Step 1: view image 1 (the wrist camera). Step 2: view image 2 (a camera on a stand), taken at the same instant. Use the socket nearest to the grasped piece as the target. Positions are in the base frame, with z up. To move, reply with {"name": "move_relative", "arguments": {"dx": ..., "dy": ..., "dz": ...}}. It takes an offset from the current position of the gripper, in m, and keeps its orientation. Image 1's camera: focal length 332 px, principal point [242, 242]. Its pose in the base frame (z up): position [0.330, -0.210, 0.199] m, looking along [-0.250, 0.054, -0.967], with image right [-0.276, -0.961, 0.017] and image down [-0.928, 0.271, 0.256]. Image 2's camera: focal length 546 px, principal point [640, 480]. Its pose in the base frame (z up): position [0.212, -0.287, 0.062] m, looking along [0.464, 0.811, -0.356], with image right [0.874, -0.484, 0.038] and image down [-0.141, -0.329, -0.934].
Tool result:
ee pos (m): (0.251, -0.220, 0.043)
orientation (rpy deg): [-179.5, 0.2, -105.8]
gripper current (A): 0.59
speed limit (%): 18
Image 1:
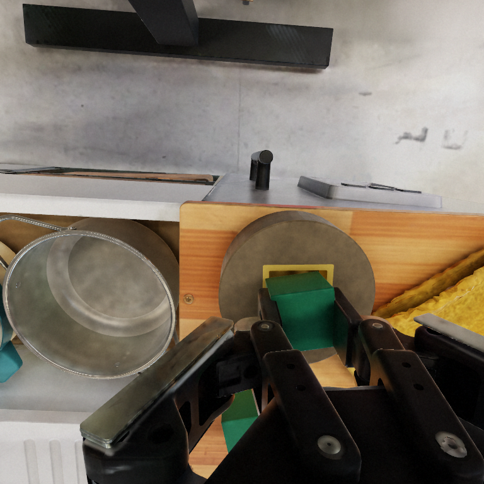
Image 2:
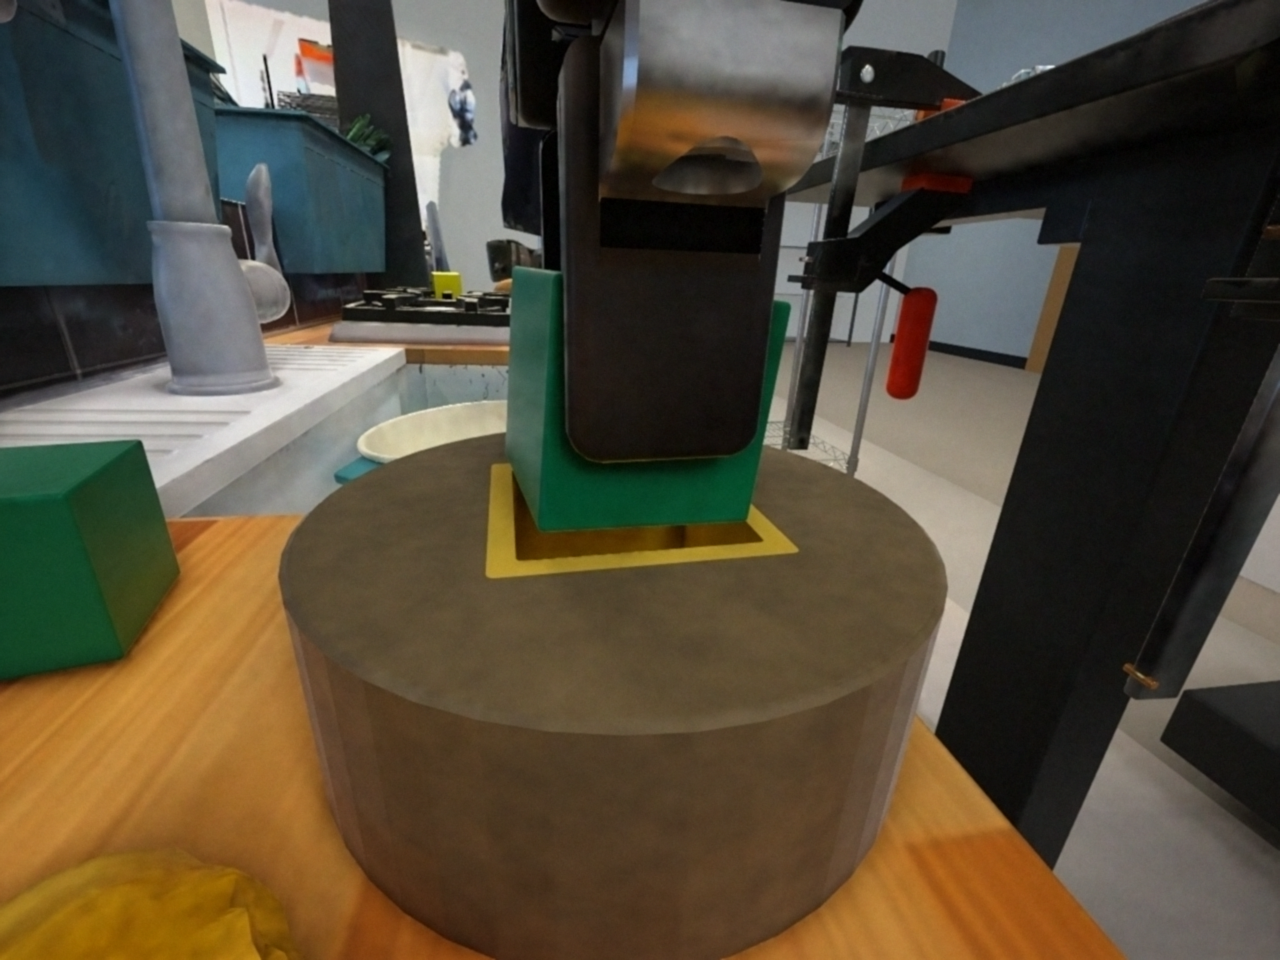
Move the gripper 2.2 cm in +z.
{"name": "move_relative", "arguments": {"dx": 0.000, "dy": 0.000, "dz": 0.022}}
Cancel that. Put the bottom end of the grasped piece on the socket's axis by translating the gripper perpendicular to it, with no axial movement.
{"name": "move_relative", "arguments": {"dx": 0.000, "dy": -0.002, "dz": 0.000}}
